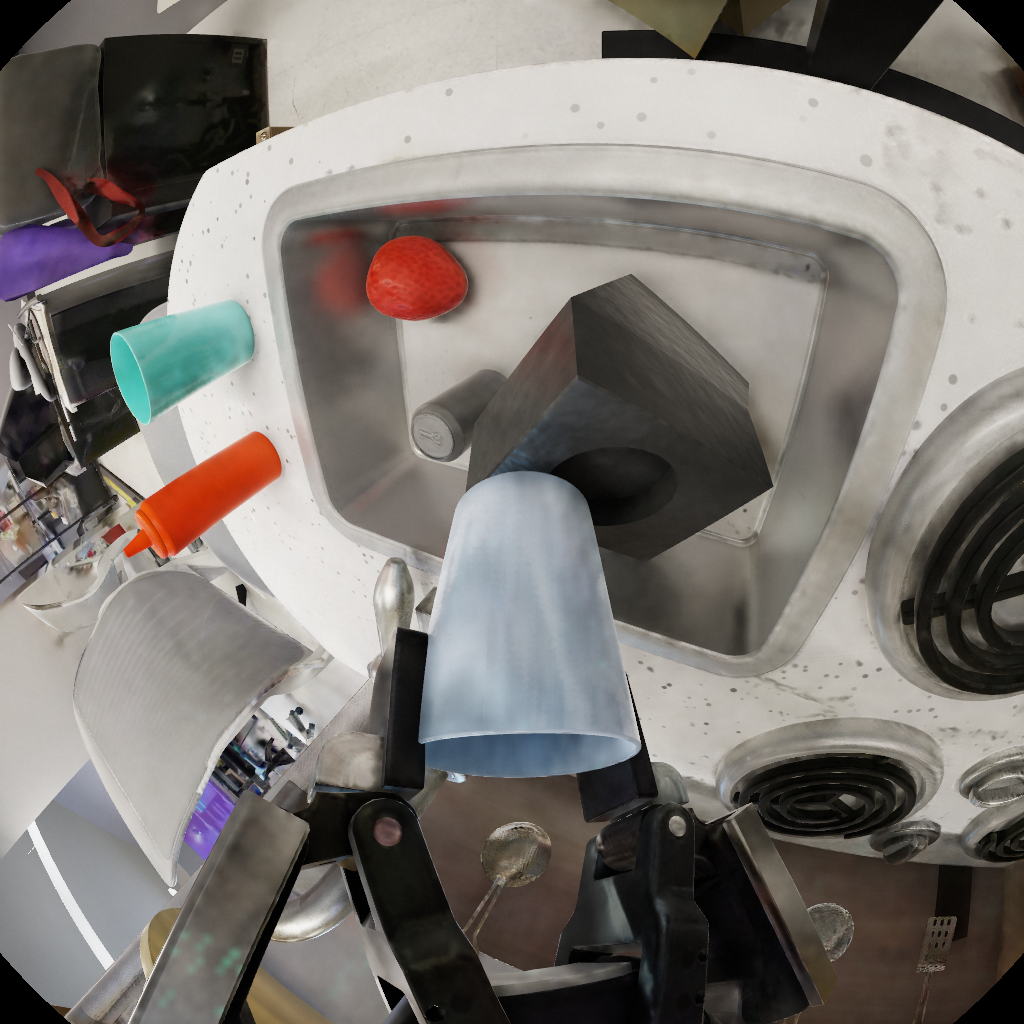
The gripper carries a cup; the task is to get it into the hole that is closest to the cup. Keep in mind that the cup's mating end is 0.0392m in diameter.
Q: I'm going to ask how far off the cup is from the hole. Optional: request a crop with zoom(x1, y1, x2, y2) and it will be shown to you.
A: zoom(280, 270, 810, 800)
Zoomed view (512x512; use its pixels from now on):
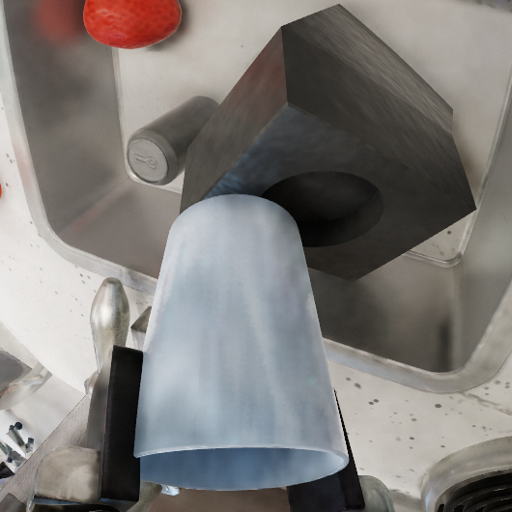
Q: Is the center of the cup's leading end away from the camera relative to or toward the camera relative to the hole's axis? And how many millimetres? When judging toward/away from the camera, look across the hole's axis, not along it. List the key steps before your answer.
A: Leading end at (233, 240), hole at (319, 213)
Gap along the axis ≈ 13.1 mm
Pushed straight in, it lands at (235, 203)
Its miss has a component of 12.2 px toward the camera
Scale that way ≈ 1.89 px/mm
Offset = 12.2 / 1.89 = 6.5 mm
Answer: Toward, 6.5 mm
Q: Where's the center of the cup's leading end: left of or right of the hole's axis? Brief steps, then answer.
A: Leading end at (233, 240), hole at (319, 213)
Gap along the axis ≈ 13.1 mm
Pushed straight in, it lands at (235, 203)
Its miss has a component of 84.1 px left
Scale that way ≈ 3.25 px/mm
Offset = 84.1 / 3.25 = 25.9 mm
Answer: Left
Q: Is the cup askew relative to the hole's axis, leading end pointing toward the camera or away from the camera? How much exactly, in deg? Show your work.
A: If it were straight, the cup would be seen about 59° from end-on
It's seen about 49° from end-on
Its back end leans 59 - 49 = 10° toward the camera, so its leading end points away from the camera
Answer: Away, 10°
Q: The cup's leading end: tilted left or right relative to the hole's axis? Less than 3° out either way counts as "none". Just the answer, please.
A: Left
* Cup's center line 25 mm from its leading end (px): (236, 314)
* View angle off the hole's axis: 55°
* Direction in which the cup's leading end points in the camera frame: [-0.01, -0.74, 0.67]
